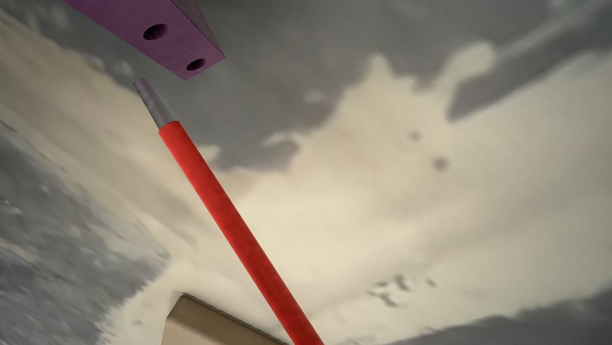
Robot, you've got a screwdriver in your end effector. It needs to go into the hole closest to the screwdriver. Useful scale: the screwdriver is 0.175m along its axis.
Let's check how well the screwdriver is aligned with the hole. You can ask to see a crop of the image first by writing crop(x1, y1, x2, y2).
crop(20, 0, 250, 230)
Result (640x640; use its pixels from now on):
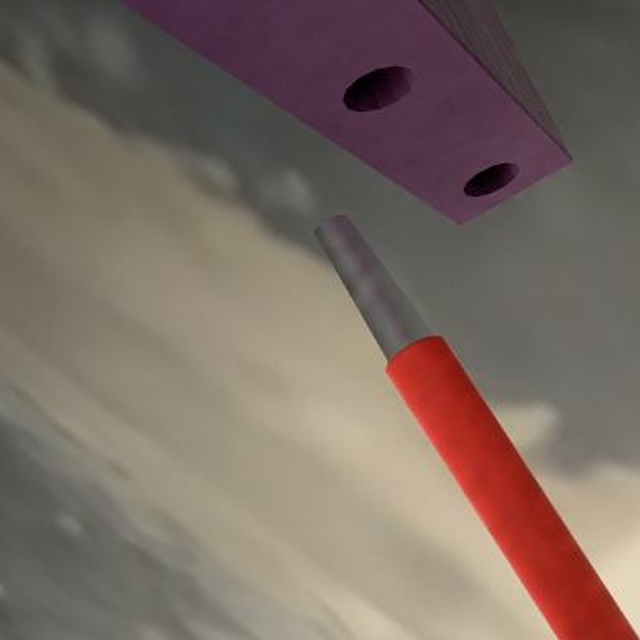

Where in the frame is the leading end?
(331, 225)

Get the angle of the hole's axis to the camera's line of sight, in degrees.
62°

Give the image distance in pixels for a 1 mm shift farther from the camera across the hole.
5.3

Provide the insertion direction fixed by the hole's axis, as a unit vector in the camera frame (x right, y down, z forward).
[-0.47, -0.88, 0.09]

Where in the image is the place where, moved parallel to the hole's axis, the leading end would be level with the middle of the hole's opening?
(273, 110)

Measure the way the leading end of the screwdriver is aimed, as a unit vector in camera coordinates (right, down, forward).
[-0.56, -0.83, 0.09]

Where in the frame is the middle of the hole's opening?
(379, 89)

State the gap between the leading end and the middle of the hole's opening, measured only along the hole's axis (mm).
12.1 mm

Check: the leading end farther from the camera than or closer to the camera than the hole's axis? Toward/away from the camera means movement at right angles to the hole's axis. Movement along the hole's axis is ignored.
Closer

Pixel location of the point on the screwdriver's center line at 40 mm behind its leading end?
(571, 597)

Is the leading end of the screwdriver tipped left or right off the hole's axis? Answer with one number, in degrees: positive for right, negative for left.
-6

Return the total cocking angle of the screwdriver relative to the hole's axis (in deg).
6°

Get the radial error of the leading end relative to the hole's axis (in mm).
10.3 mm
